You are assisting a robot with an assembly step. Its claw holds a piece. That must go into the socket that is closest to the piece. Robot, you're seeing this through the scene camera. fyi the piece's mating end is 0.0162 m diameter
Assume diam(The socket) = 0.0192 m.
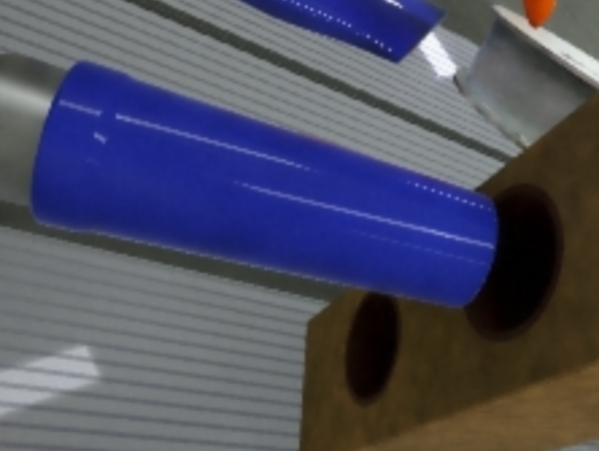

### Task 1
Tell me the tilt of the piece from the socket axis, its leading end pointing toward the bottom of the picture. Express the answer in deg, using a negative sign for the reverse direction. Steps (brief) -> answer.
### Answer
Leading end at [470, 251]
30 mm back along its center line: [237, 188]
If it were straight, that would be at [242, 191]
The difference has a component of 1.5 px toward the top of the picture
At about 9.11 px/mm, that's 1.5 / 9.11 = 0.2 mm
Its tail end leans asin(0.2 / 30) = 0° that way
=> 0
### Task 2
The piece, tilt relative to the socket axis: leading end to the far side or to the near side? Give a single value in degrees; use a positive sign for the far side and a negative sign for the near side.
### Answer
-9
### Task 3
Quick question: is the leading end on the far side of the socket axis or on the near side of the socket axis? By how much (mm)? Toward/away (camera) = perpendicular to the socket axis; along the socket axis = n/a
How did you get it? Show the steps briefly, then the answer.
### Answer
Leading end at [470, 251], socket at [507, 261]
Gap along the axis ≈ 4.7 mm
Pushed straight in, it lands at [497, 258]
Its miss has a component of 9.6 px to the far side
Scale that way ≈ 4.35 px/mm
Offset = 9.6 / 4.35 = 2.2 mm
=> Far side, 2.2 mm
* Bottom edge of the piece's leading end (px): [455, 308]
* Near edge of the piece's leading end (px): [495, 257]
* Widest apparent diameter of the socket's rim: 143 px
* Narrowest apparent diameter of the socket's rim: 86 px
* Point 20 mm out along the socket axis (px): [374, 226]
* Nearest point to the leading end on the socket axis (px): [479, 254]
